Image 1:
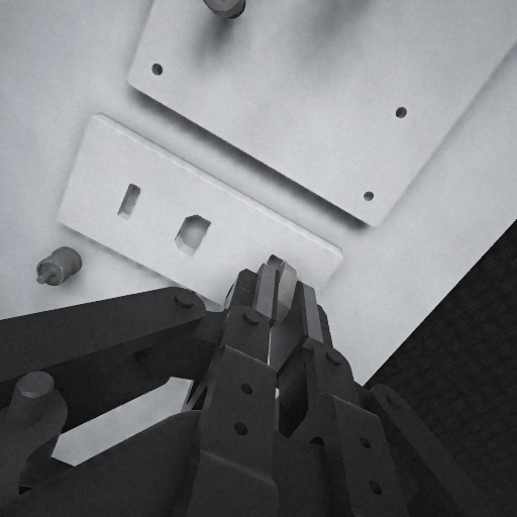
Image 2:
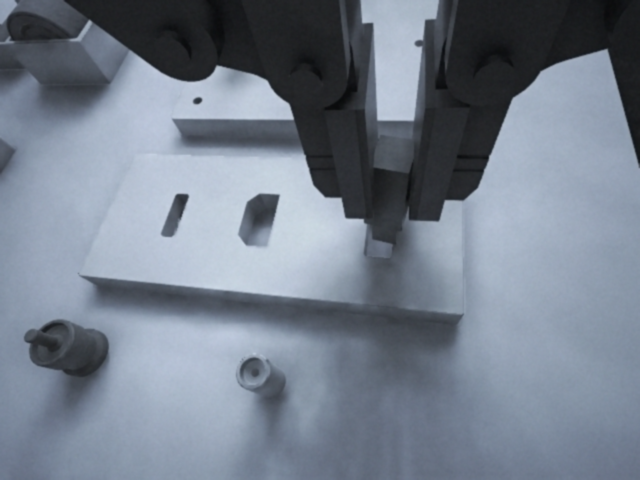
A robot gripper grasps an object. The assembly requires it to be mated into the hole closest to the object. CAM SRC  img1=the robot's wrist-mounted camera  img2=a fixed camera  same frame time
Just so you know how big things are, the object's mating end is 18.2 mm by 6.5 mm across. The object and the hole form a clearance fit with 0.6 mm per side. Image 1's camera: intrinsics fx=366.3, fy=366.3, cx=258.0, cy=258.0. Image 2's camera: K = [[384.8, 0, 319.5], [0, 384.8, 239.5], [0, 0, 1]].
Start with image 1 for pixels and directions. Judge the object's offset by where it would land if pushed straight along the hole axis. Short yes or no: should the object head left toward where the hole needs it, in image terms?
Yes
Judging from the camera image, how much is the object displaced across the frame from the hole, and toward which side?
3.7 mm toward the right
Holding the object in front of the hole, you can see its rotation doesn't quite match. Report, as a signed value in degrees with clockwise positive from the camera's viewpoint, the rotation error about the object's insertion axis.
+10 degrees
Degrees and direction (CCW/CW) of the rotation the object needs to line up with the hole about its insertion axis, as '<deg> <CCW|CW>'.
10 CCW
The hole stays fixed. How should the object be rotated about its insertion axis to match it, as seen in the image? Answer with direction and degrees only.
counterclockwise 10 degrees
